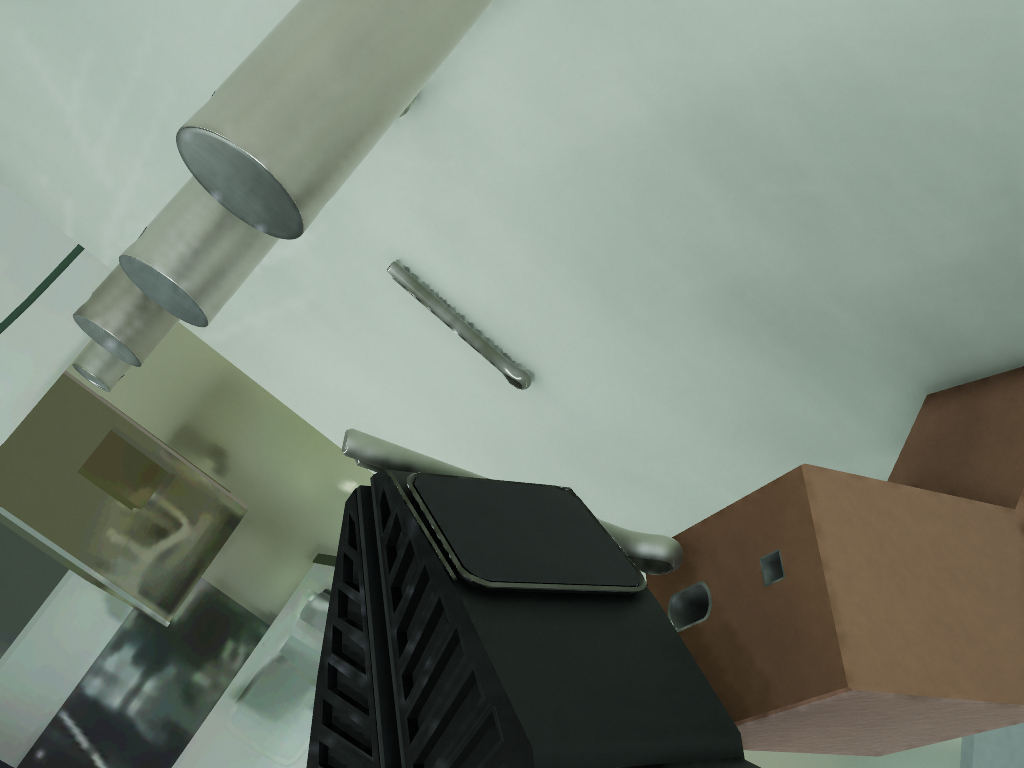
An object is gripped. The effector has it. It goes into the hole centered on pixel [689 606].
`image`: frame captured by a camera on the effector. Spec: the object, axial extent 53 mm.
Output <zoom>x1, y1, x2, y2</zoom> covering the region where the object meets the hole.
<zoom>580, 450, 800, 670</zoom>
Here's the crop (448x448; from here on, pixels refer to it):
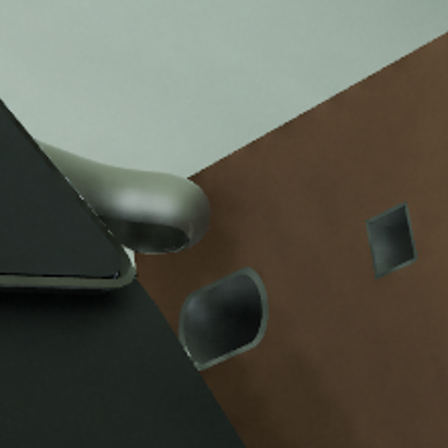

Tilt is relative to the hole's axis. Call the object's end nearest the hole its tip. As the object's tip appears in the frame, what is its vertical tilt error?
Tip tilted down

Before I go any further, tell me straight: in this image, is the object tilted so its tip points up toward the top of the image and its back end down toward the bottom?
No

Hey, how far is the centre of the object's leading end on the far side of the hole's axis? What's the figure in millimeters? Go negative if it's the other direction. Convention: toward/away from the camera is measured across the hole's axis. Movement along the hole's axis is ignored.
-3

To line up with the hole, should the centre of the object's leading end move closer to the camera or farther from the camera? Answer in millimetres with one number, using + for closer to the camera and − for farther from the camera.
-3

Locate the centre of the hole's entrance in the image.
(222,319)

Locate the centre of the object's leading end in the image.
(198,228)

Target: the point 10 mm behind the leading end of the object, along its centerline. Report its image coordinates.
(85,188)

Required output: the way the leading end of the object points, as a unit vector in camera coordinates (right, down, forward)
[0.85, 0.35, 0.40]

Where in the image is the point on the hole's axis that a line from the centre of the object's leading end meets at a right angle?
(167,312)

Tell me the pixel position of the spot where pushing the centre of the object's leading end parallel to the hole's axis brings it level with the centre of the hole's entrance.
(252,237)

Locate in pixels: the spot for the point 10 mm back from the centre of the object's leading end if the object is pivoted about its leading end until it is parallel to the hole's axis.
(82,211)
